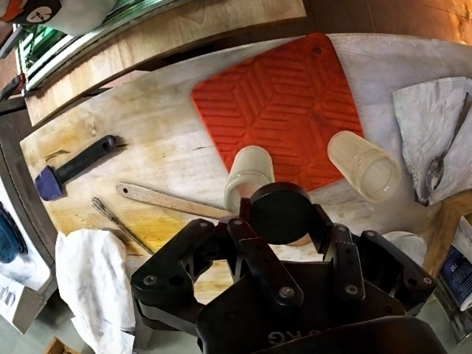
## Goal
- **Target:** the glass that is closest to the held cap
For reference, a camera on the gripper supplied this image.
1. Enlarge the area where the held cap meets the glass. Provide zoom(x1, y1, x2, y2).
zoom(230, 120, 390, 280)
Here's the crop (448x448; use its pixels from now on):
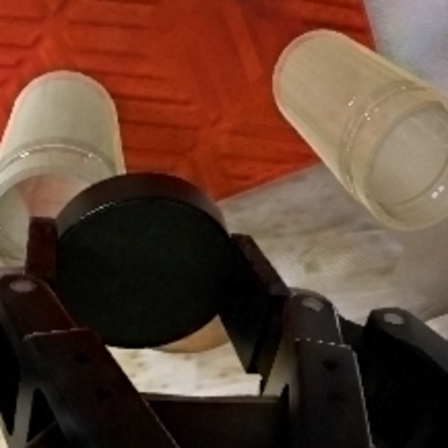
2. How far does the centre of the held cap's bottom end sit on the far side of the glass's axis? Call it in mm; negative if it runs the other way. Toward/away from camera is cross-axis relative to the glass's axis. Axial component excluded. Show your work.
Leading end at (138, 252), glass at (53, 232)
Gap along the axis ≈ 17.9 mm
Pushed straight on, it lands at (134, 221)
Its miss has a component of 9.8 px closer to the camera
Scale that way ≈ 2.9 px/mm
Offset = 9.8 / 2.9 = 3.4 mm
Answer: -3.4
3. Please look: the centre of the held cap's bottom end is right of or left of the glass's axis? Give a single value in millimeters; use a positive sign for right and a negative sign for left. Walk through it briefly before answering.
Leading end at (138, 252), glass at (53, 232)
Gap along the axis ≈ 17.9 mm
Pushed straight on, it lands at (134, 221)
Its miss has a component of 81.2 px right
Scale that way ≈ 3.33 px/mm
Offset = 81.2 / 3.33 = 24.4 mm
Answer: 24.4
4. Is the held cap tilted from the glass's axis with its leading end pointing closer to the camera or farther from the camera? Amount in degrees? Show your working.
If it were straight, the held cap would be seen about 32° from end-on
It's seen about 37° from end-on
Its back end leans 37 - 32 = 5° farther from the camera, so its leading end points closer to the camera
Answer: closer, 5°
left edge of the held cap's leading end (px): (46, 255)
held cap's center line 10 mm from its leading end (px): (141, 275)
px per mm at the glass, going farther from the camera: 2.9
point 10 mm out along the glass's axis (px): (51, 249)
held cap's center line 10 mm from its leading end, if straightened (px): (141, 273)
